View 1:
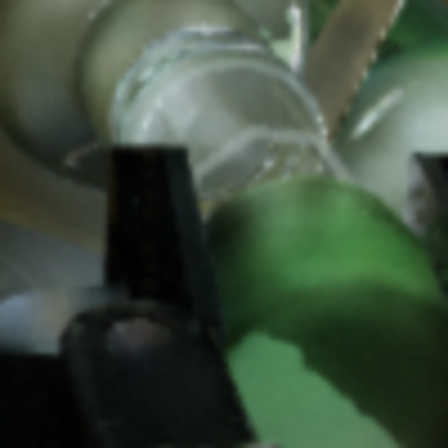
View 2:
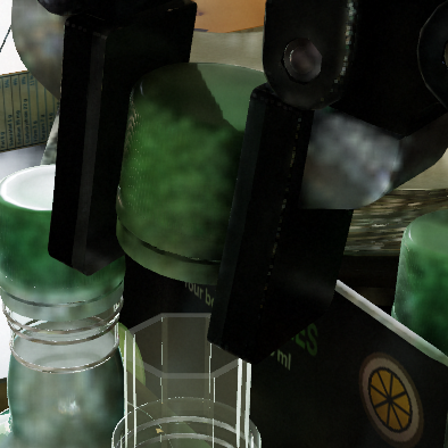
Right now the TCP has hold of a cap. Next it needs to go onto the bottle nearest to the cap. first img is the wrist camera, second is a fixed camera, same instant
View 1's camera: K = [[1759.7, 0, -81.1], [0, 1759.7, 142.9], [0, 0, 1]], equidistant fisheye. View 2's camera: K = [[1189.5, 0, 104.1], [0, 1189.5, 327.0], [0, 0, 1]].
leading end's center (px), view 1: (298,292)
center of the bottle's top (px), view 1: (268,214)
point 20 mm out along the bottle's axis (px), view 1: (322,294)
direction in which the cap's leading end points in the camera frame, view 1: [0.05, -0.37, 0.93]
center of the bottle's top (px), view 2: (187,344)
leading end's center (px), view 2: (200,240)
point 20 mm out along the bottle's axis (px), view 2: (188,226)
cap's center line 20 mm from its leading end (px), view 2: (220,113)
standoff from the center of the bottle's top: 18.1 mm
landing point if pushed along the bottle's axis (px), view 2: (199,346)
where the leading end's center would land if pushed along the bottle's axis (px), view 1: (251,220)
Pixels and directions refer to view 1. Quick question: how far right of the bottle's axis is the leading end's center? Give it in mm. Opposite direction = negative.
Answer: -1.8
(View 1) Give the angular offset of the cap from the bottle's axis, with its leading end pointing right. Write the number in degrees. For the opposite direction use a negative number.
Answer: 8
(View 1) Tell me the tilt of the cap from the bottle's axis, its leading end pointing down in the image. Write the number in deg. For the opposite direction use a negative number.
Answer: -1
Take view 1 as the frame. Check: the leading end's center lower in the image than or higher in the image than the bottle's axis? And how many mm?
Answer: lower, 0.6 mm
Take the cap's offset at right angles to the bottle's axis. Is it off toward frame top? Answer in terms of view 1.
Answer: No
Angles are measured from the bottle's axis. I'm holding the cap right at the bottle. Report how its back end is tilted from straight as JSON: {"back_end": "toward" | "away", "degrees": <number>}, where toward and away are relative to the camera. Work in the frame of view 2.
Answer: {"back_end": "toward", "degrees": 3}
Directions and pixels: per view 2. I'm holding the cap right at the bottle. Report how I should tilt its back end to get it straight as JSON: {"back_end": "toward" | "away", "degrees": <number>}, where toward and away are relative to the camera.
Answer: {"back_end": "away", "degrees": 3}
